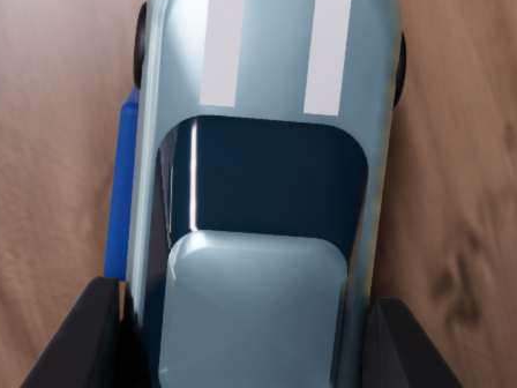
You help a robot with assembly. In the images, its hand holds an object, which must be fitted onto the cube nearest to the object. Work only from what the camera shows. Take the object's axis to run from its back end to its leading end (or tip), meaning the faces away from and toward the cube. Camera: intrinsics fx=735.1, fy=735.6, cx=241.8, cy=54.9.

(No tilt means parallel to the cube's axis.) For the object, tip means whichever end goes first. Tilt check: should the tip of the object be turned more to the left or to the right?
left

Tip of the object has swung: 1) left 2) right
2

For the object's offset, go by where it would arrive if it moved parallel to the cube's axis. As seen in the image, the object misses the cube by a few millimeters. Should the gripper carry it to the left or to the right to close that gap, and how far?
To the left, 6 mm

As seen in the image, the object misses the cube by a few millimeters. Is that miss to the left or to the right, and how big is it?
To the right, 6 mm

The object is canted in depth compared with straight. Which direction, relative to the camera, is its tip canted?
Toward the camera

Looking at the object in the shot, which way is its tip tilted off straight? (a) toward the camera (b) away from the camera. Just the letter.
a

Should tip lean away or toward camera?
away
